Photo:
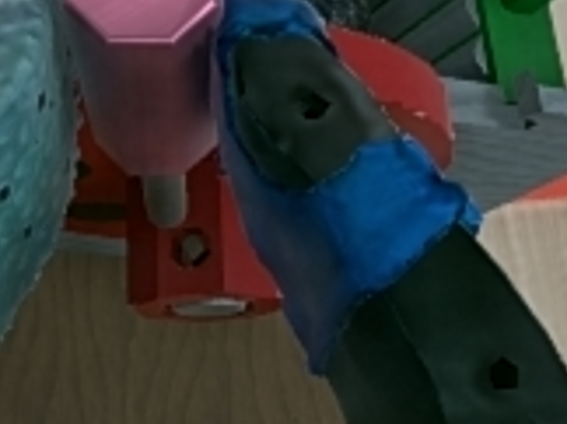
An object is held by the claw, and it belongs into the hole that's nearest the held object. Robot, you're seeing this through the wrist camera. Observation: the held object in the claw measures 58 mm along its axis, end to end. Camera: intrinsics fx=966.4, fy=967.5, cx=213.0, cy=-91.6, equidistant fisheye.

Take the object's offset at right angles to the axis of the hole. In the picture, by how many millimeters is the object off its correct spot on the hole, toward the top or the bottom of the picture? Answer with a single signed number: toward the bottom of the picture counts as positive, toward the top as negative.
-1.5 mm
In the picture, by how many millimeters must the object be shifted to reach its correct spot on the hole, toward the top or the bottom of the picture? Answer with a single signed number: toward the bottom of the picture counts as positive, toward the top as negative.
+1.5 mm
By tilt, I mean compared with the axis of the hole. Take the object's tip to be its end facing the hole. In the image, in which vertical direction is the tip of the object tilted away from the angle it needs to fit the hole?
Down
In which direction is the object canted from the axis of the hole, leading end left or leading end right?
Left
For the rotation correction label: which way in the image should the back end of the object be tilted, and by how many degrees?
Left, 12°
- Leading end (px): (167,214)
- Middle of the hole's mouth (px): (190,247)
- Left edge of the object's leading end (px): (149,213)
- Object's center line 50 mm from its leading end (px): (147,25)
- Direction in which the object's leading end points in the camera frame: [-0.01, 0.59, 0.81]
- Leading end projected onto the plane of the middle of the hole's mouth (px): (188,236)
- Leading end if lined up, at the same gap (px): (168,225)
